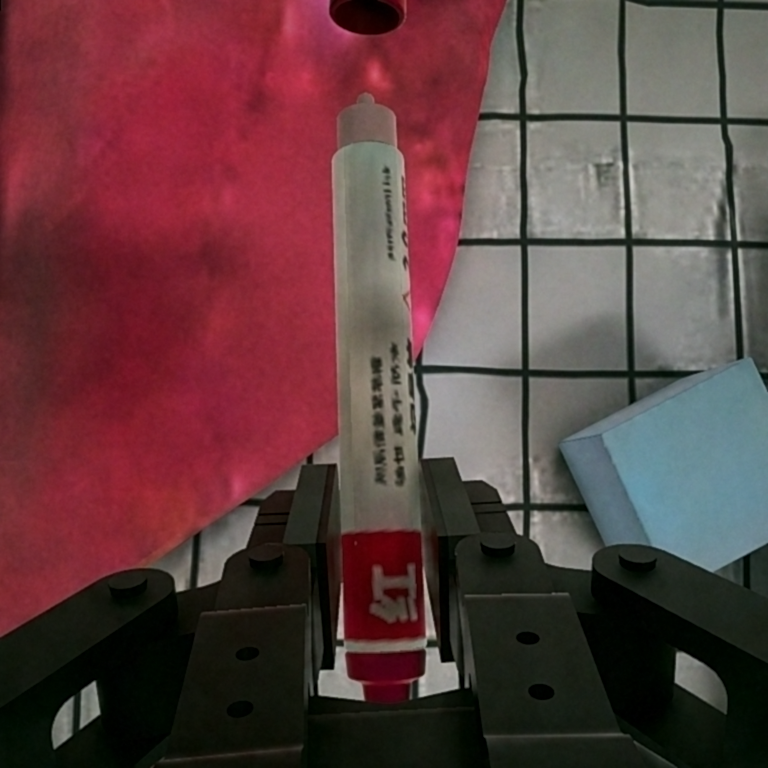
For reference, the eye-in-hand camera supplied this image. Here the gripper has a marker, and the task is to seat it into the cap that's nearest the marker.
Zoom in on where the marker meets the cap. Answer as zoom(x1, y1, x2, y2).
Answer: zoom(200, 0, 540, 340)
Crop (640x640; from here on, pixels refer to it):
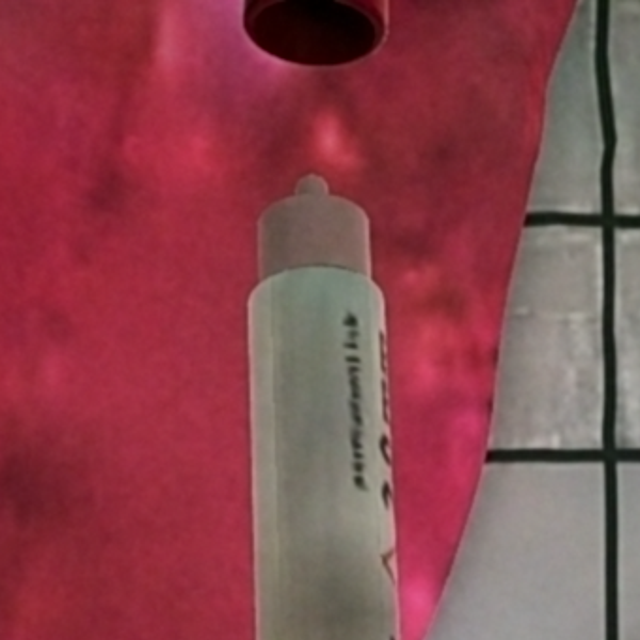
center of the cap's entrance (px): (314, 32)
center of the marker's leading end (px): (311, 177)
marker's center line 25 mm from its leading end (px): (318, 379)
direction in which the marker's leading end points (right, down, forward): [-0.04, -0.97, 0.23]
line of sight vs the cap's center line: 61°
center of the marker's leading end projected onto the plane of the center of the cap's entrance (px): (318, 43)

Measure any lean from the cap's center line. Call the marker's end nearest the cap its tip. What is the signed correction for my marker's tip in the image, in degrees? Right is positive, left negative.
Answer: 5°

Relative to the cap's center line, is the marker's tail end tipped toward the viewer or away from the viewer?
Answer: toward

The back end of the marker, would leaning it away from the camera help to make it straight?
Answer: Yes

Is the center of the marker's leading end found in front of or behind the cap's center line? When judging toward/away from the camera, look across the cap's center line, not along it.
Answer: behind
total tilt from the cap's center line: 10°
